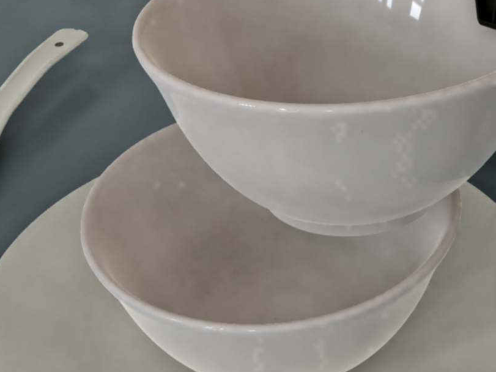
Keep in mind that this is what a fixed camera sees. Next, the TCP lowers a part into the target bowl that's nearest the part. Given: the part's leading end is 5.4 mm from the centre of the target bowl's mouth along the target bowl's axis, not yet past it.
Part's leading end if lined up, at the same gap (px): [265, 185]
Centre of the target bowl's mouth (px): [266, 200]
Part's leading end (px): [350, 187]
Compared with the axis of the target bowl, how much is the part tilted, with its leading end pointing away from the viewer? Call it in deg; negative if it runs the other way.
-5
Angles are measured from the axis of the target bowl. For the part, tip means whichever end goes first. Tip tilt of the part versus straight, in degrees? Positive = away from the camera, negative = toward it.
-5°
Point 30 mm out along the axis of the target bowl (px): [258, 114]
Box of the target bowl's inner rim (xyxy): [88, 103, 451, 322]
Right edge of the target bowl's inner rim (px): [450, 186]
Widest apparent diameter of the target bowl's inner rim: 363 px
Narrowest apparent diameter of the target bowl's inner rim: 218 px
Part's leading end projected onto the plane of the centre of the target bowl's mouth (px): [351, 202]
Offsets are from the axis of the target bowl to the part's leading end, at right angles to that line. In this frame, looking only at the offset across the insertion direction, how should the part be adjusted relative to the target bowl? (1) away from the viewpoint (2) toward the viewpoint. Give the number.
1
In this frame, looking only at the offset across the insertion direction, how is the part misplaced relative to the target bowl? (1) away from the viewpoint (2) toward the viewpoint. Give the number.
2
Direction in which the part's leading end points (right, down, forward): [0.11, 0.84, 0.53]
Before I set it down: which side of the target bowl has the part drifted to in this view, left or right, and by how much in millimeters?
Right, 24.4 millimeters
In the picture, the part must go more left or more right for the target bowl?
More left
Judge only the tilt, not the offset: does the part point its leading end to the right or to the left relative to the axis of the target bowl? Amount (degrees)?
1° left
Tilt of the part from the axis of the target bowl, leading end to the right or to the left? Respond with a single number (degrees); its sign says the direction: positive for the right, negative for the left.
-1
